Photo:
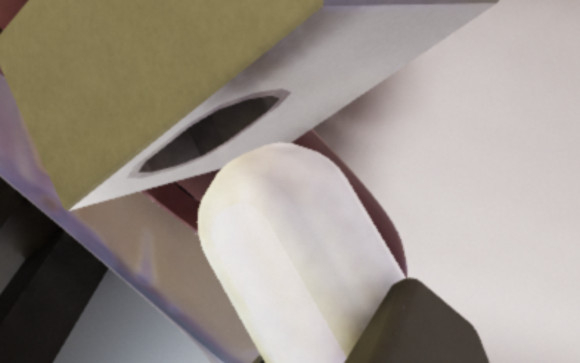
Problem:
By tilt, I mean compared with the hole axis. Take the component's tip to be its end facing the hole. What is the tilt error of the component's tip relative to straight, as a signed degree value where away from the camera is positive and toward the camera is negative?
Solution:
-3.3°
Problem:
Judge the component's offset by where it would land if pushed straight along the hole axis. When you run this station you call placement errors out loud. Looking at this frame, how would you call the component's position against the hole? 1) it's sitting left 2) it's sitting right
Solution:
2
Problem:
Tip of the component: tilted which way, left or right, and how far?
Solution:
3.2° to the left
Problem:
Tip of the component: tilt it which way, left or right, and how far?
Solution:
3.2° to the right
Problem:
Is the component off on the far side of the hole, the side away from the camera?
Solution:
No
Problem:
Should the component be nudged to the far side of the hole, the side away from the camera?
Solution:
Yes
